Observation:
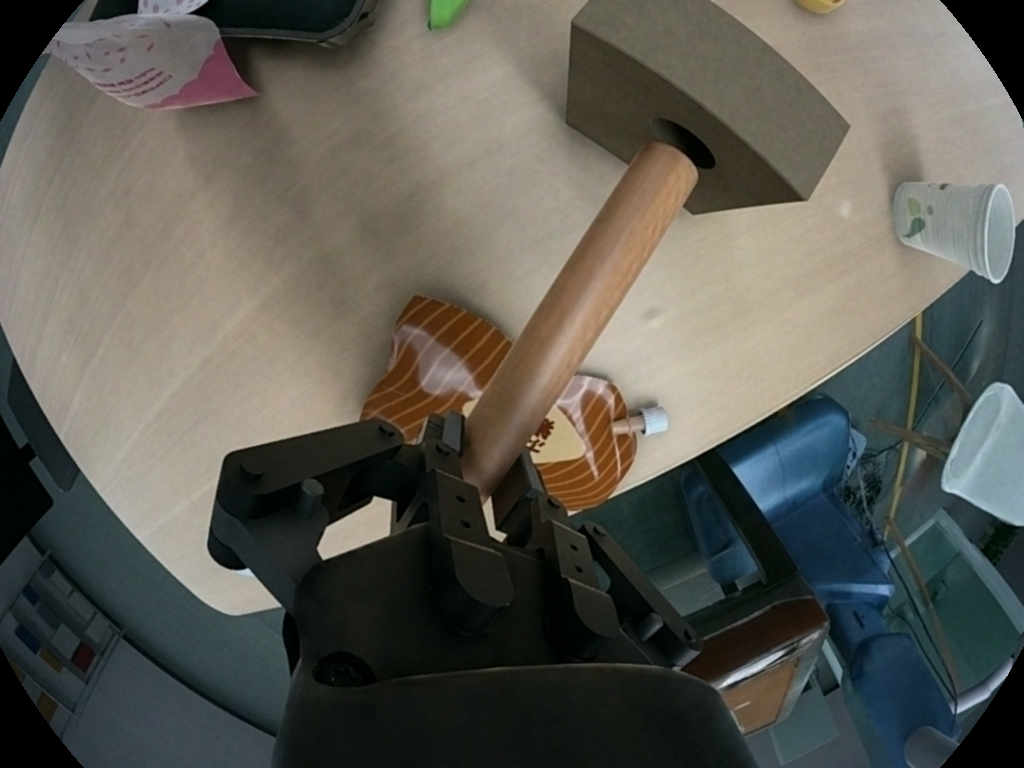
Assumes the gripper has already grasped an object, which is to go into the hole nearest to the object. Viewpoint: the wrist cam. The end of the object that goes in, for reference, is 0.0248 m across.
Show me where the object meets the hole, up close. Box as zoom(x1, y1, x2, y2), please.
zoom(520, 30, 820, 330)
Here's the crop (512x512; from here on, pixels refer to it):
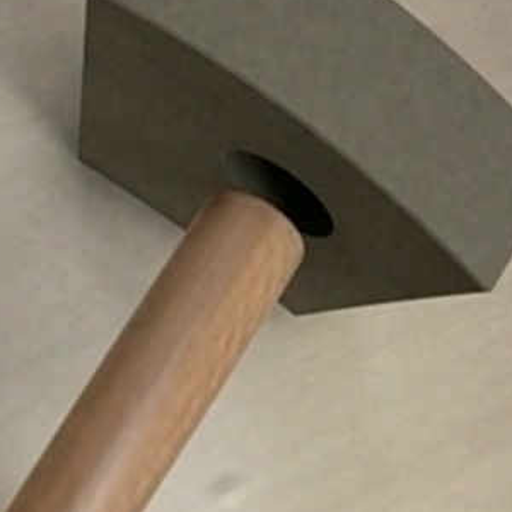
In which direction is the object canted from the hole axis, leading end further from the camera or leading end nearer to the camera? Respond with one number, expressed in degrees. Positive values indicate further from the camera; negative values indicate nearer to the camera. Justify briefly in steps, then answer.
If it were straight, the object would be seen about 71° from end-on
It's seen about 63° from end-on
Its tail end leans 71 - 63 = 8° nearer to the camera, so its leading end points further from the camera
Answer: 8
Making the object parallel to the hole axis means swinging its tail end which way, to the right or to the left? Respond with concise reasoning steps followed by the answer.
Leading end at (258, 222)
50 mm back along its center line: (147, 397)
If it were straight, that would be at (135, 393)
The difference has a component of 11.4 px to the right
At about 4.61 px/mm, that's 11.4 / 4.61 = 2.5 mm
Its tail end leans asin(2.5 / 50) = 3° that way, so its leading end points to the left
Answer: Left
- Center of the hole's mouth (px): (276, 194)
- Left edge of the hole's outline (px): (220, 156)
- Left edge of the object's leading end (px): (212, 193)
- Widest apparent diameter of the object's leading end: 109 px
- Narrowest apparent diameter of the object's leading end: 46 px
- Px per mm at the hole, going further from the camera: 1.6
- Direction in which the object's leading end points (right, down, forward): [0.53, -0.82, -0.21]
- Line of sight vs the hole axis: 68°
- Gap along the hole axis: 8.0 mm
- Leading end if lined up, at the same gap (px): (258, 219)
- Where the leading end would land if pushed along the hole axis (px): (276, 197)
